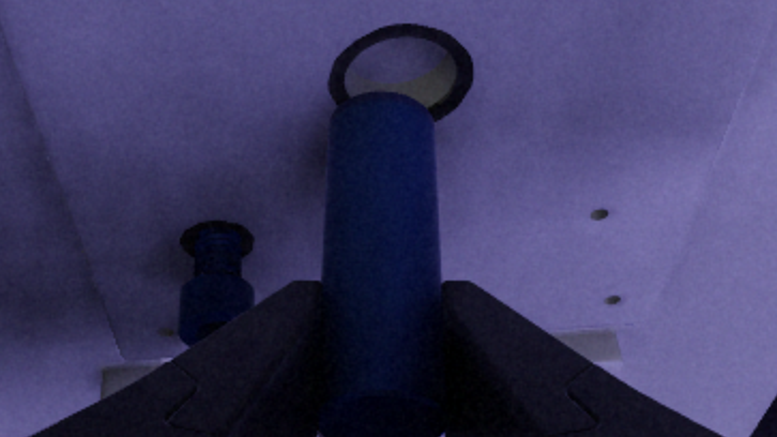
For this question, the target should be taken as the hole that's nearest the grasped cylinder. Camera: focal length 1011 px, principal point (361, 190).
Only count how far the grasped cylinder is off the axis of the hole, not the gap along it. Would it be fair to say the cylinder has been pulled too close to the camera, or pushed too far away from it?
pushed

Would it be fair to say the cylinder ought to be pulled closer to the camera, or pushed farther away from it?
pulled

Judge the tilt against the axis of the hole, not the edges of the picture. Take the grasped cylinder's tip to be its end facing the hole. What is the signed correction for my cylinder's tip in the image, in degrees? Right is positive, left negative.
-5°

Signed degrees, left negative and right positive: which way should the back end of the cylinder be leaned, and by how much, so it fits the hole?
+5°

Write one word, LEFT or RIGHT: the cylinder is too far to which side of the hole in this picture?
LEFT
